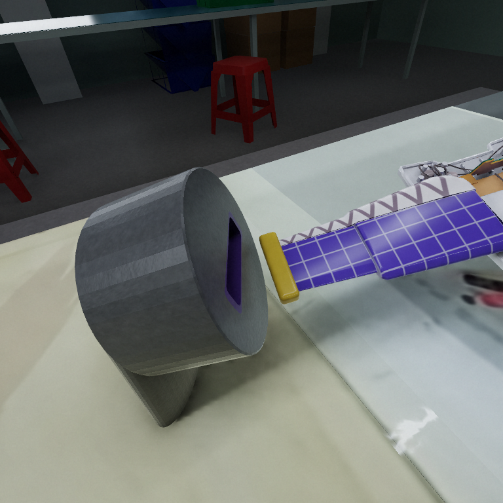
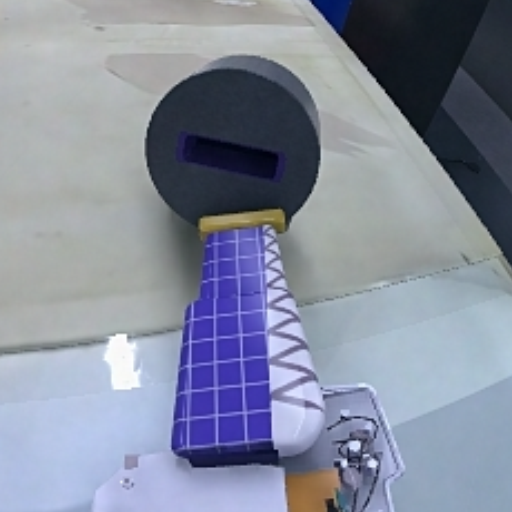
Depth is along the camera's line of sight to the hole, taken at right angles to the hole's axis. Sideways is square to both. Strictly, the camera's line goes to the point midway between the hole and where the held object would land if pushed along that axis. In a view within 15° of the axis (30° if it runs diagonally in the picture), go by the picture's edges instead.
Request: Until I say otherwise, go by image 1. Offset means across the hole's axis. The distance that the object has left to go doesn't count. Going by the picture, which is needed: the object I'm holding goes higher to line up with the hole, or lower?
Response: higher
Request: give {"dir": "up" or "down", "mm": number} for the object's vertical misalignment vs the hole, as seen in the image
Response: {"dir": "down", "mm": 10.1}
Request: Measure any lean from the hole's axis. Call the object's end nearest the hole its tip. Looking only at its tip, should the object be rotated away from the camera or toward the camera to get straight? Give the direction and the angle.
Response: Away from the camera, 17.5°
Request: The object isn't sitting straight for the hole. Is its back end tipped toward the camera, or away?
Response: Away
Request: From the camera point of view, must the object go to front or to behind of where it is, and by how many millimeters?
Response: To front, 27.0 mm
